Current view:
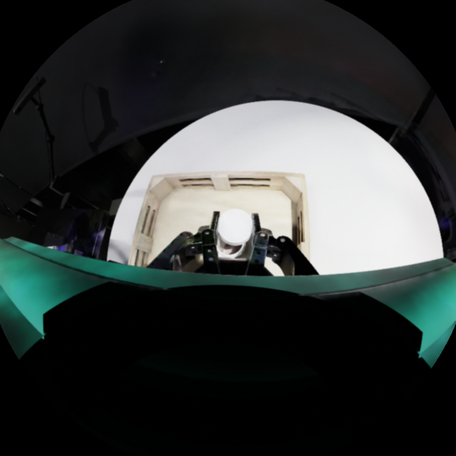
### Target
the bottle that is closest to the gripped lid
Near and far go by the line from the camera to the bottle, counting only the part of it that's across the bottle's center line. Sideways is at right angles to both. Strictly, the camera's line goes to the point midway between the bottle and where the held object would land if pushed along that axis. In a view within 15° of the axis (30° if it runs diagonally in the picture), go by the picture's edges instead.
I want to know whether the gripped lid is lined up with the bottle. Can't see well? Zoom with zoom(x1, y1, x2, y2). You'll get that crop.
zoom(180, 190, 280, 290)
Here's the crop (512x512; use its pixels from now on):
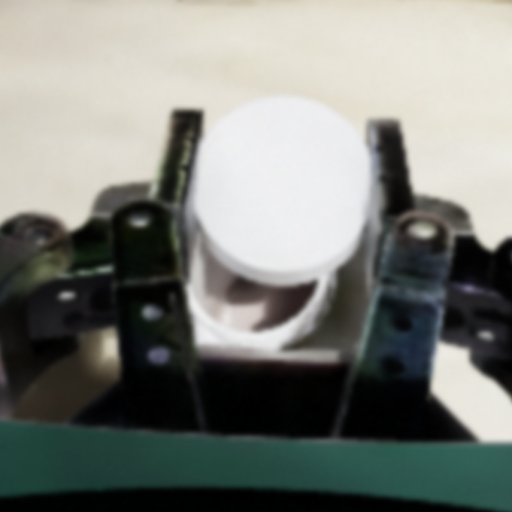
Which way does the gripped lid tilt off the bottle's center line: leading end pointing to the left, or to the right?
left
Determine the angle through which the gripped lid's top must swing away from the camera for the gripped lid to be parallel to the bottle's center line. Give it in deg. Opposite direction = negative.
3
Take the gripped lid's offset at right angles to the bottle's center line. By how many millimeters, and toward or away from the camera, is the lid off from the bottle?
8 mm away from the camera.
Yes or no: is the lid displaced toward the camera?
No
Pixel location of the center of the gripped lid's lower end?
(282, 197)
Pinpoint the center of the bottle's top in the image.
(253, 264)
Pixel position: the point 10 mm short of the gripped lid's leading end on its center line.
(283, 182)
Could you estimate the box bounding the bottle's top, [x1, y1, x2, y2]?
[179, 192, 328, 340]
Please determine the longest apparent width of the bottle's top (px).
151 px
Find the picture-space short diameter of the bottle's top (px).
144 px
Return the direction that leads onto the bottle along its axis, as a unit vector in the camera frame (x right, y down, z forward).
[0.16, 0.32, 0.93]
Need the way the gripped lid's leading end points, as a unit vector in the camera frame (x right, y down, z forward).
[0.02, 0.32, 0.95]
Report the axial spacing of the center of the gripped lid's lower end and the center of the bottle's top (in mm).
10 mm
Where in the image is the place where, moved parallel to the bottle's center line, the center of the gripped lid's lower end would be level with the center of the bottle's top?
(287, 210)
